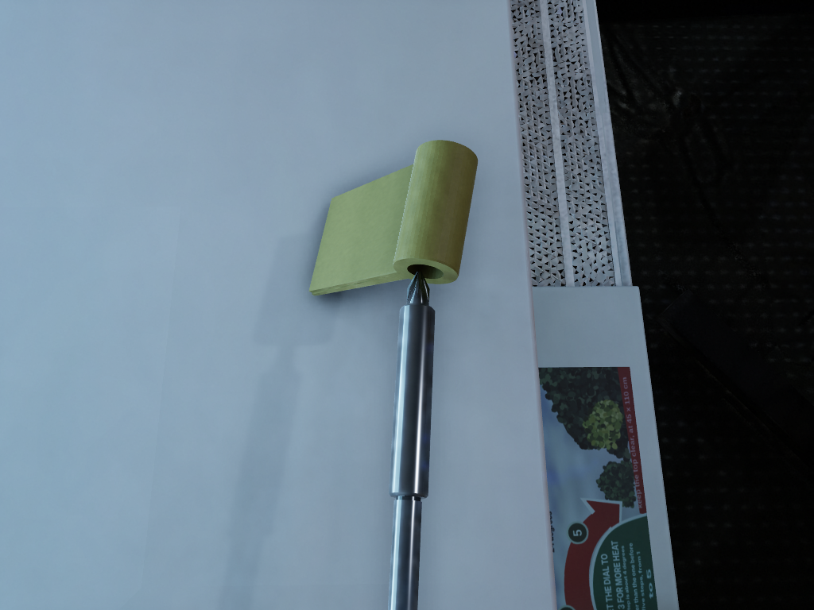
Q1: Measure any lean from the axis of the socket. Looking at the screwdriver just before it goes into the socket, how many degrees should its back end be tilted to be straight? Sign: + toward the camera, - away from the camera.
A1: -4.8°

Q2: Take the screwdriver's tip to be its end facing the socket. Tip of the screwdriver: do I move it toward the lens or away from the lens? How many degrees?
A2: Toward the lens, 4.8°

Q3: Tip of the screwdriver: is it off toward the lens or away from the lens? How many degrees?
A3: Away from the lens, 4.8°

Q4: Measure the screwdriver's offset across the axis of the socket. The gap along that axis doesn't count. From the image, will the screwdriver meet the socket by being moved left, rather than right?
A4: No

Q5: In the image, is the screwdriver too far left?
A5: Yes

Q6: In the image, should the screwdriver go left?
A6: No

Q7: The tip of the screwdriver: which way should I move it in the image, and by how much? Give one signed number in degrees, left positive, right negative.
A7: -7.3°
